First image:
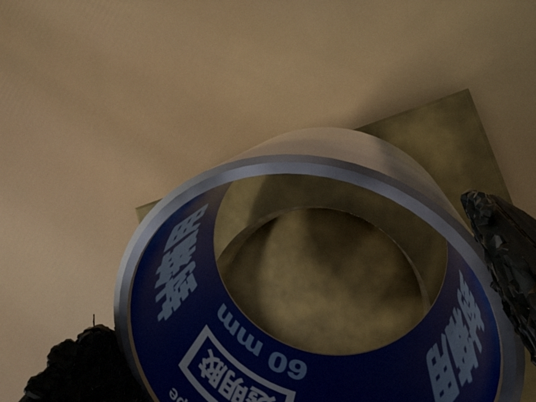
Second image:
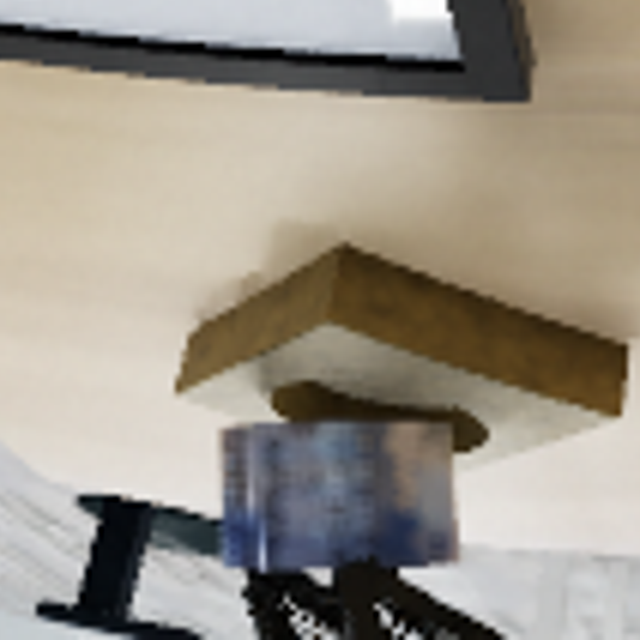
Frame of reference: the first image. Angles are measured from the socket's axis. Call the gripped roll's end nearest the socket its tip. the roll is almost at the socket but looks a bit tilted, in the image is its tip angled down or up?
its tip is angled up.

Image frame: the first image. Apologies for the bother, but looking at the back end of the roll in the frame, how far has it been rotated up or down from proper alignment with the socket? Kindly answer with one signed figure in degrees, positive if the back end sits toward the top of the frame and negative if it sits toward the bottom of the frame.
-18.4°

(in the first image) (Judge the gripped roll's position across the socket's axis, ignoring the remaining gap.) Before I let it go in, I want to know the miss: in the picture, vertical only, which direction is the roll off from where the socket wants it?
Up

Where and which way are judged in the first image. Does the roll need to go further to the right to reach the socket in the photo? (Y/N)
N

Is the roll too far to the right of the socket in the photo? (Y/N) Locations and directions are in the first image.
Y
